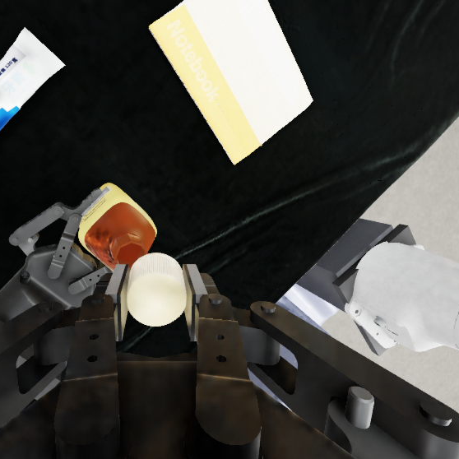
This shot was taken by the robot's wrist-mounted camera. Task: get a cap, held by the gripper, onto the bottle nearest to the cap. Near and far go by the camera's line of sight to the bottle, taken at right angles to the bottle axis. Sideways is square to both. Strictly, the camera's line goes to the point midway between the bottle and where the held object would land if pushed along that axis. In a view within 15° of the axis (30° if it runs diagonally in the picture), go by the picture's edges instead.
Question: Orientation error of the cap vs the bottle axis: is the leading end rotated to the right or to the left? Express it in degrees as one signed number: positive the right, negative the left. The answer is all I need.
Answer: 14
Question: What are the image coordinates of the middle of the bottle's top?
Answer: x=131, y=258
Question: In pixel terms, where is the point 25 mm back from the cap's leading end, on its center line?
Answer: x=156, y=300
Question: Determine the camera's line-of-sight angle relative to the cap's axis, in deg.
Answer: 26 deg
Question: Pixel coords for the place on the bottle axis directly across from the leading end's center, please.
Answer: x=142, y=279
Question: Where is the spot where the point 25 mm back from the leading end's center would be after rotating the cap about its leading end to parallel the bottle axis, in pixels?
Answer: x=169, y=297
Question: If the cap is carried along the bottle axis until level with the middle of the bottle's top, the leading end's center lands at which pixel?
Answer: x=143, y=256
